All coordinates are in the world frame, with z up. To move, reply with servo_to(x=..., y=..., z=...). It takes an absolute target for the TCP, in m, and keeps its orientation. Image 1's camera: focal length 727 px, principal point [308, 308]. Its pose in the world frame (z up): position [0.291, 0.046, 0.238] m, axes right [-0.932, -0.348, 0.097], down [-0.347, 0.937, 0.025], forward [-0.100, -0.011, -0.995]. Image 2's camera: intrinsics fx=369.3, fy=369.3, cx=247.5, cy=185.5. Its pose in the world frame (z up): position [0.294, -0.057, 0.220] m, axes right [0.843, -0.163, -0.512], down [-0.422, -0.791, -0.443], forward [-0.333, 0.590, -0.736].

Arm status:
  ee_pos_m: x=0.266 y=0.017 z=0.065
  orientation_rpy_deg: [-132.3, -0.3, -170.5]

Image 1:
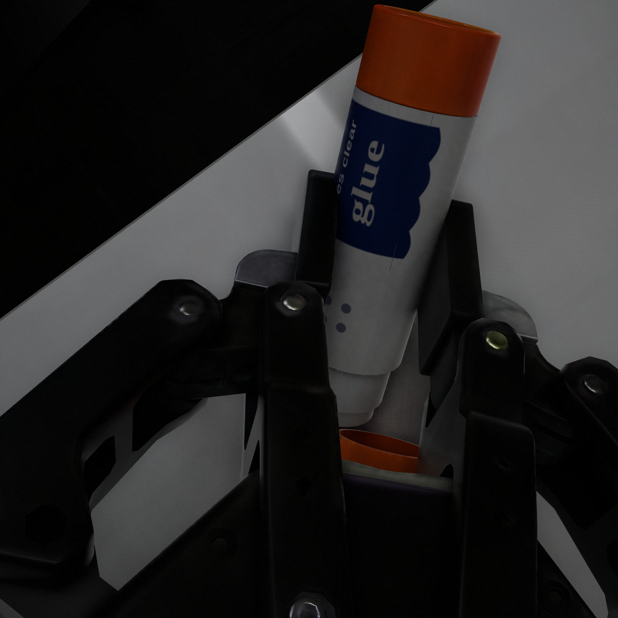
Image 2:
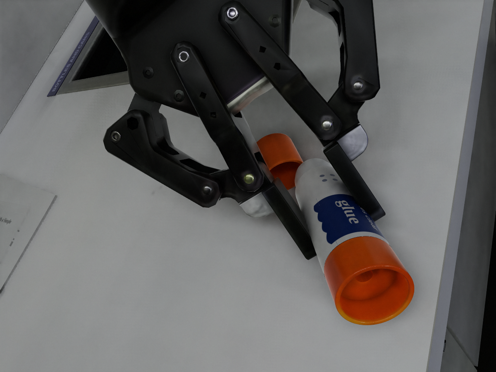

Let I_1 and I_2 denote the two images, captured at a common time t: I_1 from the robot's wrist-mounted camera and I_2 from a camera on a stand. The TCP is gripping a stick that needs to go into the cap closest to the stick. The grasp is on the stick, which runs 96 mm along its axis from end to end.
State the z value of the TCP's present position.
0.065 m
